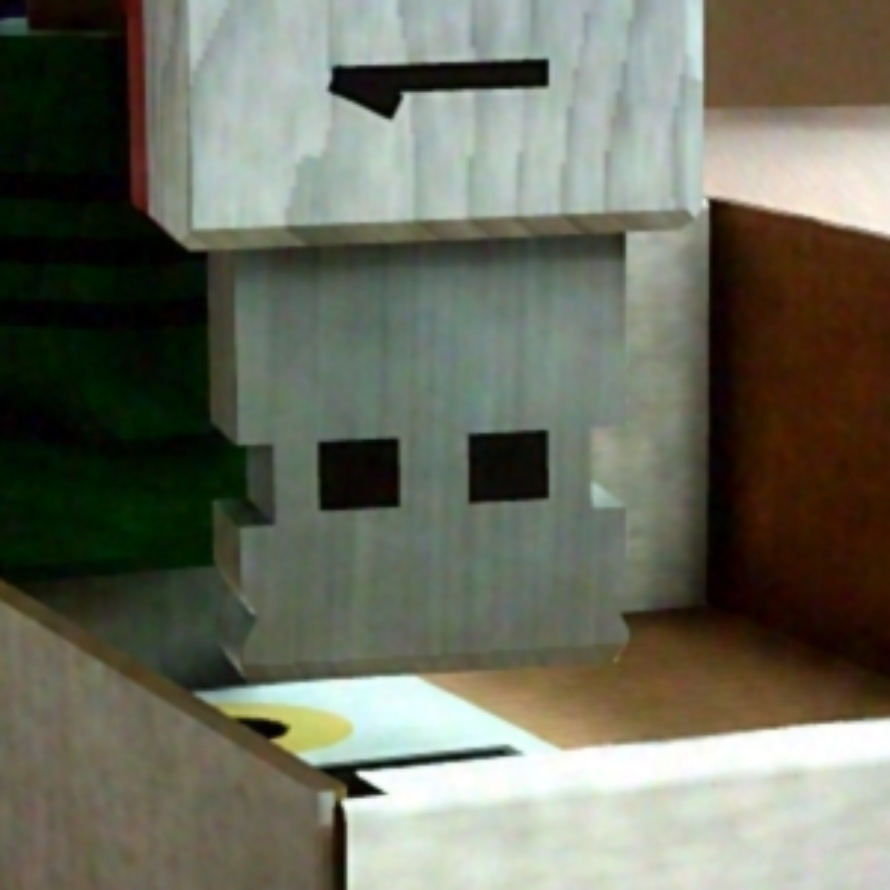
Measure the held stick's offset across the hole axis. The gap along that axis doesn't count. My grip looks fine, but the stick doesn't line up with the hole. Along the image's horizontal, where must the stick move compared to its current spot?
To the left of it.

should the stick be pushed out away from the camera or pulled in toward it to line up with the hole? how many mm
pushed out away from the camera, 2.2 mm

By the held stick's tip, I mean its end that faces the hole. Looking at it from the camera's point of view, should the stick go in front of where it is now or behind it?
behind

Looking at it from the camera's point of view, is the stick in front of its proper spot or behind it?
front
